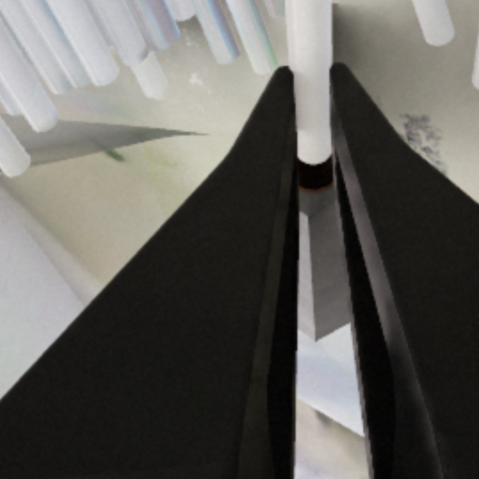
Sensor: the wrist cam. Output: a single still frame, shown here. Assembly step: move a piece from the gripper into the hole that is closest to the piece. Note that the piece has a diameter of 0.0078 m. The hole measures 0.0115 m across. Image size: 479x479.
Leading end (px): [313, 148]
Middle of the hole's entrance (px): [313, 164]
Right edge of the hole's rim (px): [340, 162]
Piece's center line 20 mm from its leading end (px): [311, 87]
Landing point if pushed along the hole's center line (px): [314, 157]
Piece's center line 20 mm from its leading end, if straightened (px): [311, 85]

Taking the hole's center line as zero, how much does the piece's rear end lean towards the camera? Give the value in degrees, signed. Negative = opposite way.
+1.0

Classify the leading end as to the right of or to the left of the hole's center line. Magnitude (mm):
0.2 mm right

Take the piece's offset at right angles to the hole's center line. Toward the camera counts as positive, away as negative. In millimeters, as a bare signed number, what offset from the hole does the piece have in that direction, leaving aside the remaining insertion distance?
-1.6

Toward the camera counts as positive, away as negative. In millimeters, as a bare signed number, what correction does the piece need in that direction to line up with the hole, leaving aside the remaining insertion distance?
1.6
